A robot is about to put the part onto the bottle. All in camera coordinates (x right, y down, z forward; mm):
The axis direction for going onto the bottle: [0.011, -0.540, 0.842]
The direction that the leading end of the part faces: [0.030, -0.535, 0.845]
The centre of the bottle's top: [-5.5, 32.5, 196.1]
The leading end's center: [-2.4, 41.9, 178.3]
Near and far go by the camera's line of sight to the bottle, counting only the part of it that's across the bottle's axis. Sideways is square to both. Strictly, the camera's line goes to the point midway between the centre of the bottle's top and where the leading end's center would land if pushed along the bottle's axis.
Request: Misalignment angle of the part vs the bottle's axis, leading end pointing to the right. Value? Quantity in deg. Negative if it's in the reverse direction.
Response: 1

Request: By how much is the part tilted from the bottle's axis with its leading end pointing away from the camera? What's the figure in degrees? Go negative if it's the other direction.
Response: 0

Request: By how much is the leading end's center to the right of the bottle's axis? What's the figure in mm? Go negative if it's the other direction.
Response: 3

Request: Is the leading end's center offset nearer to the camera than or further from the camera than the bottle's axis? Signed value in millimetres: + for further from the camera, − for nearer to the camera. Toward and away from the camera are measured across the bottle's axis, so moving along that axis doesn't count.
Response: -2
